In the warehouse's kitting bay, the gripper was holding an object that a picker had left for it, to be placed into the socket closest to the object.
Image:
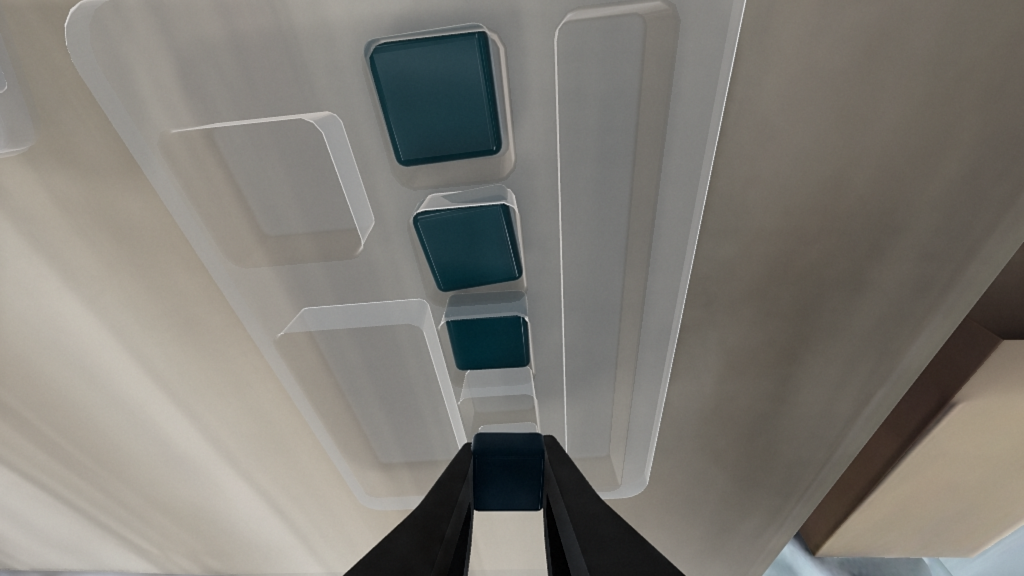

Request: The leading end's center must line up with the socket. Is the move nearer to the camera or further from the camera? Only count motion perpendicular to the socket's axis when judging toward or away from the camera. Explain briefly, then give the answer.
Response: Leading end at (508, 458), socket at (500, 422)
Gap along the axis ≈ 5.6 mm
Pushed straight in, it lands at (508, 441)
Its miss has a component of 18.2 px further from the camera
Scale that way ≈ 2.03 px/mm
Offset = 18.2 / 2.03 = 9.0 mm
Answer: nearer
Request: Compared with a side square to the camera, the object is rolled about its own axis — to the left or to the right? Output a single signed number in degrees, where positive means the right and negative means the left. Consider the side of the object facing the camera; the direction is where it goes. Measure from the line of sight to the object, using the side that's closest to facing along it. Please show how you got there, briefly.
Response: Across its leading end, its midline runs from (473, 458) to (542, 458)
Square to the camera, that would run from (473, 459) to (542, 457)
So it's rolled about 2° to the right
Answer: 2
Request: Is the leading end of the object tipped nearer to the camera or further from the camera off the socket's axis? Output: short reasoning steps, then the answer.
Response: Leading end at (508, 458)
10 mm back along its center line: (508, 485)
If it were straight, that would be at (507, 493)
The difference has a component of 6.0 px nearer to the camera
At about 1.94 px/mm, that's 6.0 / 1.94 = 3.1 mm
Its rear end leans asin(3.1 / 10) = 18° that way, so its leading end points further from the camera
Answer: further
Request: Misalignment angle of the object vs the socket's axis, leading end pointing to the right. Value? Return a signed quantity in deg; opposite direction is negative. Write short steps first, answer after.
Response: Leading end at (508, 458)
10 mm back along its center line: (508, 485)
If it were straight, that would be at (507, 493)
The difference has a component of 0.4 px to the right
At about 3.71 px/mm, that's 0.4 / 3.71 = 0.1 mm
Its rear end leans asin(0.1 / 10) = 1° that way, so its leading end points to the left
Answer: -1
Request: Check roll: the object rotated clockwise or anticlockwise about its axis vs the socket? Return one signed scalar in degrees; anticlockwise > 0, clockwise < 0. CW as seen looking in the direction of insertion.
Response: -7
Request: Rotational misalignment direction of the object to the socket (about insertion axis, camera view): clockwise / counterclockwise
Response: clockwise
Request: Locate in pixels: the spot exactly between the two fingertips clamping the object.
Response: (508, 455)
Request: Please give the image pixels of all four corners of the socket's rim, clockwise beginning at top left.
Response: (456, 399), (536, 394), (540, 443), (469, 448)
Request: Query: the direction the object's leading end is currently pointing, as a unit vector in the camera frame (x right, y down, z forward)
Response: [-0.02, -0.28, 0.96]
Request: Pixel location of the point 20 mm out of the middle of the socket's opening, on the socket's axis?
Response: (498, 492)
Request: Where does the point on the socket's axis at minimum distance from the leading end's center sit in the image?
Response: (500, 440)
